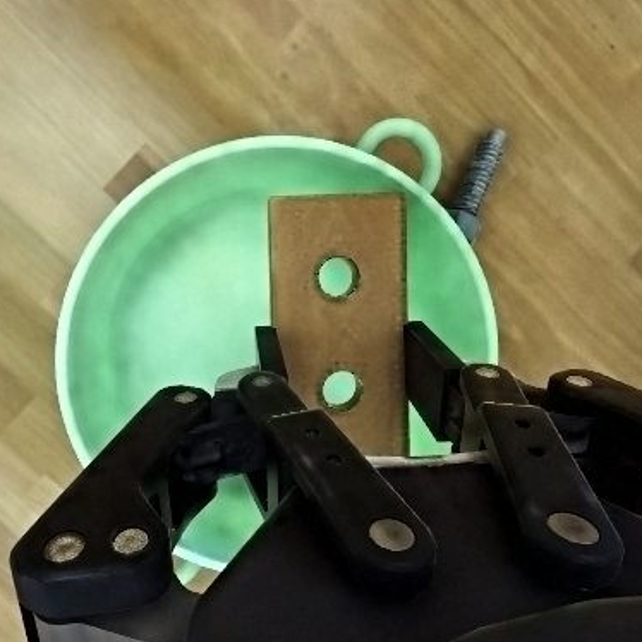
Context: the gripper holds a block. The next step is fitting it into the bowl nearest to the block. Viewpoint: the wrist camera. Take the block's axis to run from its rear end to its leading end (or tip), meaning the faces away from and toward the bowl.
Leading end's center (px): [334, 333]
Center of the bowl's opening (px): [282, 365]

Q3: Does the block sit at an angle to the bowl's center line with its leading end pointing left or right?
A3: Right

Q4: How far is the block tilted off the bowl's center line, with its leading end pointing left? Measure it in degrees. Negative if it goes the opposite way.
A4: -4
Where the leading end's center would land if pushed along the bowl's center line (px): [330, 331]

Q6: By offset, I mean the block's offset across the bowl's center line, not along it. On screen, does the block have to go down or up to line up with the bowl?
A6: Down

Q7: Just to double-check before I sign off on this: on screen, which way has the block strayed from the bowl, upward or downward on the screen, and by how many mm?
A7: Upward, 11.7 mm
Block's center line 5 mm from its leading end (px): [337, 334]

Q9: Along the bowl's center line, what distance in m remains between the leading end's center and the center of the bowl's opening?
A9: Hard to tell from nearly end-on: probably 0.0020 to 0.0210 m. A side view would settle it.
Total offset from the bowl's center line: 0.0201 m
